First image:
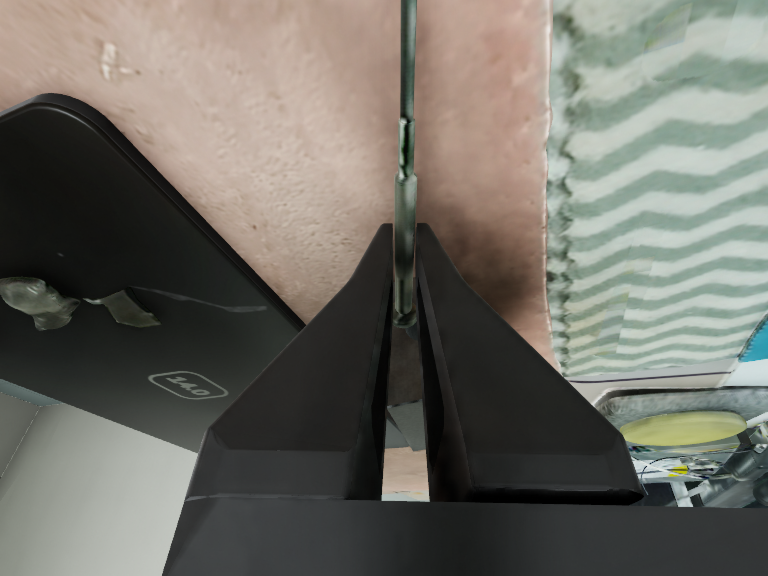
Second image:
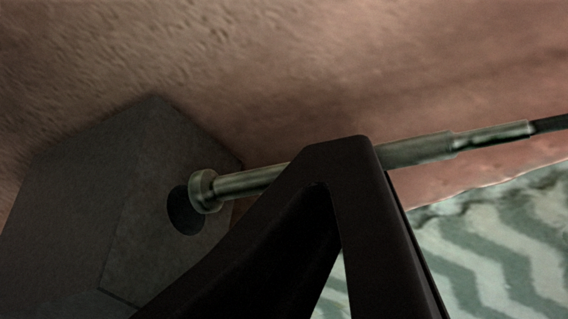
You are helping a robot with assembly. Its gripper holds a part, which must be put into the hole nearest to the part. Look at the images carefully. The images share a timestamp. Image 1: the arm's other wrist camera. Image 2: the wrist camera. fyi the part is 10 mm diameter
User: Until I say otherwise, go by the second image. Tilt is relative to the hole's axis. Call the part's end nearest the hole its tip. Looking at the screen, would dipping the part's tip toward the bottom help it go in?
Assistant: Yes

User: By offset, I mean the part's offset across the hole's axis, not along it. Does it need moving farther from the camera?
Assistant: Yes.

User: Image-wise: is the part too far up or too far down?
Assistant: Too far up

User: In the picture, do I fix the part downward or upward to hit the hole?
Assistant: Fix it downward in the picture.

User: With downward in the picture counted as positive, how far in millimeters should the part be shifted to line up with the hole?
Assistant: +3 mm

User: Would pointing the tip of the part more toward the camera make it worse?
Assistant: Yes

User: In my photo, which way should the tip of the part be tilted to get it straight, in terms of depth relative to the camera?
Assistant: Away from the camera
